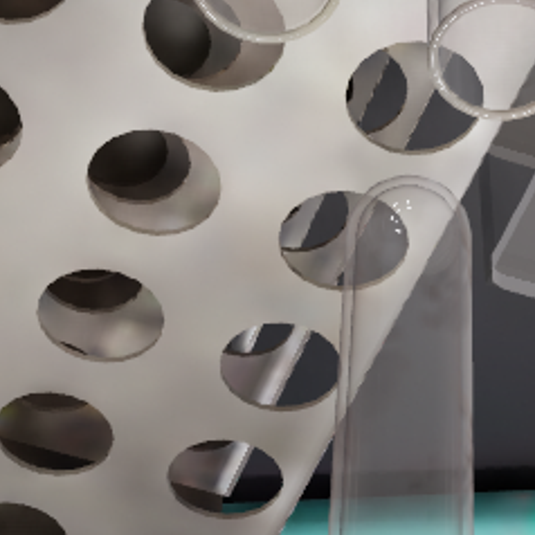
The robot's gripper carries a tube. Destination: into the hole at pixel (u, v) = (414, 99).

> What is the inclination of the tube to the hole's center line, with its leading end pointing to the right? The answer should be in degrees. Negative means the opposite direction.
1
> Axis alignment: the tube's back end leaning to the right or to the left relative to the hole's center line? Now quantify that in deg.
Left, 1°
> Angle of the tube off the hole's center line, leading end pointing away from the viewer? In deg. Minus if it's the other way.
-10
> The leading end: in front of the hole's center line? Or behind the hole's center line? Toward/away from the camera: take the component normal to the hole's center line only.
Behind
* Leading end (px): (410, 190)
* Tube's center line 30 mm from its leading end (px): (402, 461)
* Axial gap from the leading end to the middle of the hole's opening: 2 mm
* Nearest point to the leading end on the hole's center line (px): (414, 112)
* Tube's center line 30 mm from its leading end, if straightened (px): (411, 420)
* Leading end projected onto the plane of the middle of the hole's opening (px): (409, 177)
